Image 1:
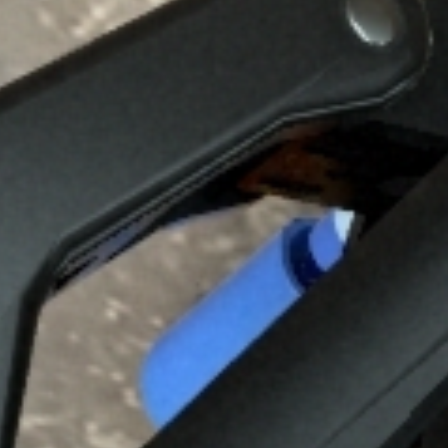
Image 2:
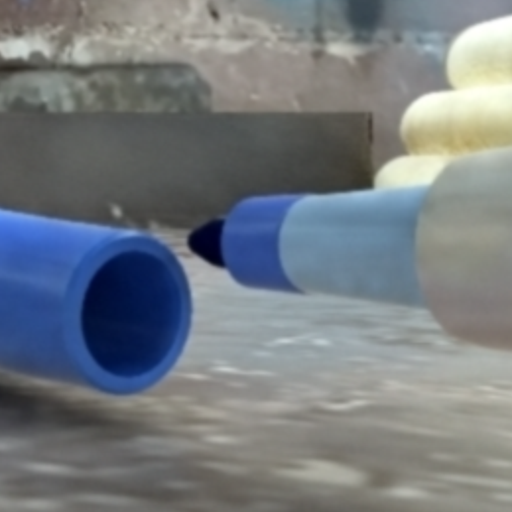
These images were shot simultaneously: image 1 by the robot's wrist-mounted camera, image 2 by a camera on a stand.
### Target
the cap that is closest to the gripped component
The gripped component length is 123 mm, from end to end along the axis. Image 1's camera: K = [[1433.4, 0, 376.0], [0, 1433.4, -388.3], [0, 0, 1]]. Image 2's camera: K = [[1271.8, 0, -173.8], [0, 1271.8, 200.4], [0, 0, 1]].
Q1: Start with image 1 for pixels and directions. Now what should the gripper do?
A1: Tilt the gripped component's rear end 3° away from the camera, pivoting on its leading end. Move the gripped component 7.6 mm away from the camera. Then guide it straight in.
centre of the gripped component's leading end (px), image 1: [306, 276]
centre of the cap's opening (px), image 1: [323, 265]
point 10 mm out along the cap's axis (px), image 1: [363, 226]
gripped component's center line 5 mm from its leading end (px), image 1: [325, 257]
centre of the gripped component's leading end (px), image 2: [193, 241]
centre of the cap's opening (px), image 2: [132, 314]
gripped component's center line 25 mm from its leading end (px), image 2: [448, 248]
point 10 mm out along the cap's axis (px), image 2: [212, 328]
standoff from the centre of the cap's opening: 3.5 mm
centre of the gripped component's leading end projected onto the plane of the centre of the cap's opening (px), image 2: [165, 239]
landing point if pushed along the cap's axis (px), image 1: [291, 290]
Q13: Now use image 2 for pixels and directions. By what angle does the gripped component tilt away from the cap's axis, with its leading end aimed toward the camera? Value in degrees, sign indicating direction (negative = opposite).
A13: +1
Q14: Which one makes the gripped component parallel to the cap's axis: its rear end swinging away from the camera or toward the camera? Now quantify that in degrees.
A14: toward, 1°
